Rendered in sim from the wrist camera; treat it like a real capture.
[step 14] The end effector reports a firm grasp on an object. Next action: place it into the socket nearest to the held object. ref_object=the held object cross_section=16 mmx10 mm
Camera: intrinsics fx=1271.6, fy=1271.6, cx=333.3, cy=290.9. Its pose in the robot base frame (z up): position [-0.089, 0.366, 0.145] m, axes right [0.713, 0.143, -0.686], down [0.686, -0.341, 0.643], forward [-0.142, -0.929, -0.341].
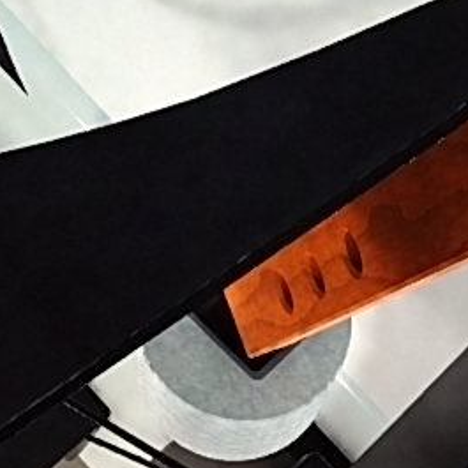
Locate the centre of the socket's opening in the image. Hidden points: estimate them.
(245, 317)

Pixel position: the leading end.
(256, 316)

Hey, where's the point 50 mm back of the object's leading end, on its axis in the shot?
(321, 277)

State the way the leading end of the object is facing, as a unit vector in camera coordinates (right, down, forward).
[-0.28, 0.15, 0.95]

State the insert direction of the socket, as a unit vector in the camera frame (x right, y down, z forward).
[-0.14, 0.34, 0.93]

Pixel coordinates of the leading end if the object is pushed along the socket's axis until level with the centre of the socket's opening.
(253, 328)

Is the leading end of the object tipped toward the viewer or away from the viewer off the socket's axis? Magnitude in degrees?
Away, 9°

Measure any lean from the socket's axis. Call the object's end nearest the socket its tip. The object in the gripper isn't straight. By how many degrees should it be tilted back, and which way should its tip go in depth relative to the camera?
9°, tip toward the camera

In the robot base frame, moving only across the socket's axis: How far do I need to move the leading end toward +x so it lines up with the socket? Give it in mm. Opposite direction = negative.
-2.9

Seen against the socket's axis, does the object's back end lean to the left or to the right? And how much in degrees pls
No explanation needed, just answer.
Right, 10°

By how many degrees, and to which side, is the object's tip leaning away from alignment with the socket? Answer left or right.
10 degrees, left

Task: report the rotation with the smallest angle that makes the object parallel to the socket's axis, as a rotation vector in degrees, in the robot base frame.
[-2, 0, 13]

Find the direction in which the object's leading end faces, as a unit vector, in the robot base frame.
[-0.23, -0.97, -0.03]

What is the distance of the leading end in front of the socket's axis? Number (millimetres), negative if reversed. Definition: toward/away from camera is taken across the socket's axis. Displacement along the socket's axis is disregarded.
+2.0

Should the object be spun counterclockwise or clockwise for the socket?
Counterclockwise

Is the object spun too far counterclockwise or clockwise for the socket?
Clockwise
